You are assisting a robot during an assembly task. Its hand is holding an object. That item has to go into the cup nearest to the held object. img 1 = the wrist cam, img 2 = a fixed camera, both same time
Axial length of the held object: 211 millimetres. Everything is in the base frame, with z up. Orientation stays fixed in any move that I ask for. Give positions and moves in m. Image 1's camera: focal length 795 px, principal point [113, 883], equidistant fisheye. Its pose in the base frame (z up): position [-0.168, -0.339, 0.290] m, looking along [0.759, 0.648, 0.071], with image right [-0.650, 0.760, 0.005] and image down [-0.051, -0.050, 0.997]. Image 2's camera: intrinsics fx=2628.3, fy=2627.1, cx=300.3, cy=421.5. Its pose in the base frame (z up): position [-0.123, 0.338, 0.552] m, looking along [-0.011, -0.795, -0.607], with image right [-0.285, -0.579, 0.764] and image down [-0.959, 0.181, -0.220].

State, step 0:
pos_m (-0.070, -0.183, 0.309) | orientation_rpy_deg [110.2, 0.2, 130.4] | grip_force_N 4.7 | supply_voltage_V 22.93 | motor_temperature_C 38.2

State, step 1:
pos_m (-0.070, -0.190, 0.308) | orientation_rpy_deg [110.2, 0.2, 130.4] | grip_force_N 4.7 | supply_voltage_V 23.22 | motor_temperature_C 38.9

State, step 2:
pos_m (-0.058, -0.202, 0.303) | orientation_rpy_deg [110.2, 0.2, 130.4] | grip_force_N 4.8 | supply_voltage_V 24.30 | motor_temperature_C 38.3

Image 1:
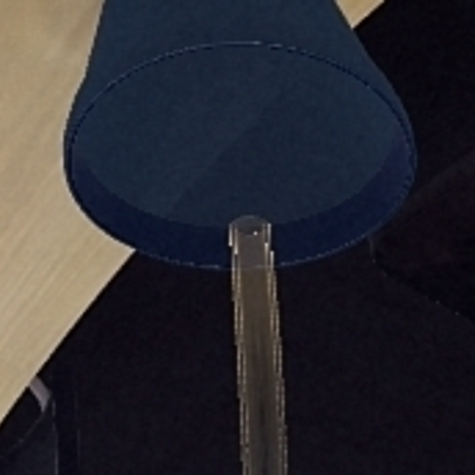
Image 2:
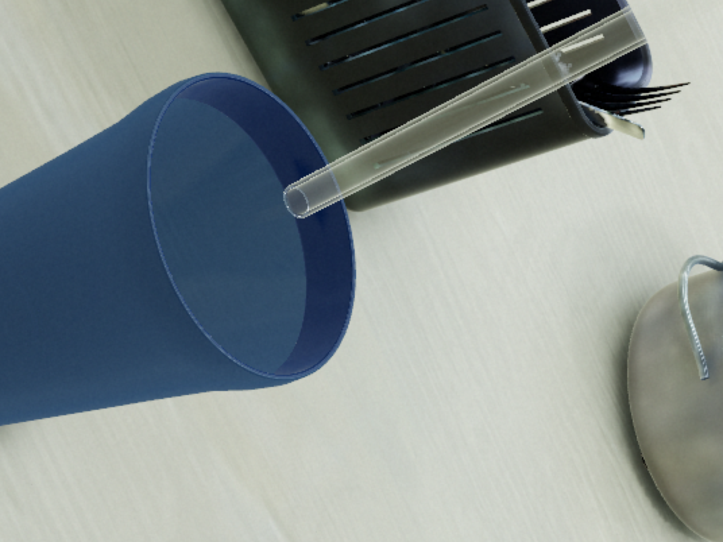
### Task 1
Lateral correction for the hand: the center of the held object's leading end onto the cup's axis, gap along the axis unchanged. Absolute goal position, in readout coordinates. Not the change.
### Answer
(-0.060, -0.205, 0.303)

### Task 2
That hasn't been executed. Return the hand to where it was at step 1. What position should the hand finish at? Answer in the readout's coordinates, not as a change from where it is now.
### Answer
(-0.070, -0.190, 0.308)
